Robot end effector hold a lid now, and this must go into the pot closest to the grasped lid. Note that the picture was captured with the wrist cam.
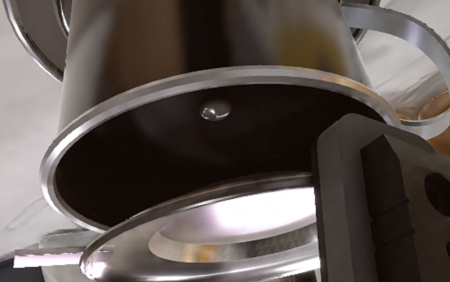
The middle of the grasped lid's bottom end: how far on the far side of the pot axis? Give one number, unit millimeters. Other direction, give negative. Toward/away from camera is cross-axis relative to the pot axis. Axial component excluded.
6.6
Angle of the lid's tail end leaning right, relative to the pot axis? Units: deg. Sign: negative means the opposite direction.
1
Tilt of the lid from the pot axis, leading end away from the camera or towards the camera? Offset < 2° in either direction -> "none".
Towards
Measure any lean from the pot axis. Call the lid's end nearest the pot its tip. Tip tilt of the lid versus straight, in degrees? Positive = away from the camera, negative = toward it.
-3°
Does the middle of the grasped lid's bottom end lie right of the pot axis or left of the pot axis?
Right
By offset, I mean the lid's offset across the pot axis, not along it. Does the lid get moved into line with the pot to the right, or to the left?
left
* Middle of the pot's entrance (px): (231, 184)
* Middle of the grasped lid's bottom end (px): (251, 207)
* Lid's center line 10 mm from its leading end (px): (259, 251)
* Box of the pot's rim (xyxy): [54, 85, 390, 241]
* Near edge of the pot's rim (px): (213, 89)
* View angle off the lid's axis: 71°
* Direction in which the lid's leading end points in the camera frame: [-0.19, -0.89, 0.41]
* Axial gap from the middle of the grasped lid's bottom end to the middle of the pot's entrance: 3.5 mm
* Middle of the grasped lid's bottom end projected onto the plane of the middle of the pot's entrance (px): (249, 193)
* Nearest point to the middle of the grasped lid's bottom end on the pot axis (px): (233, 199)
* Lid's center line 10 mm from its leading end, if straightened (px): (258, 250)
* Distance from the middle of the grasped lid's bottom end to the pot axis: 7.5 mm
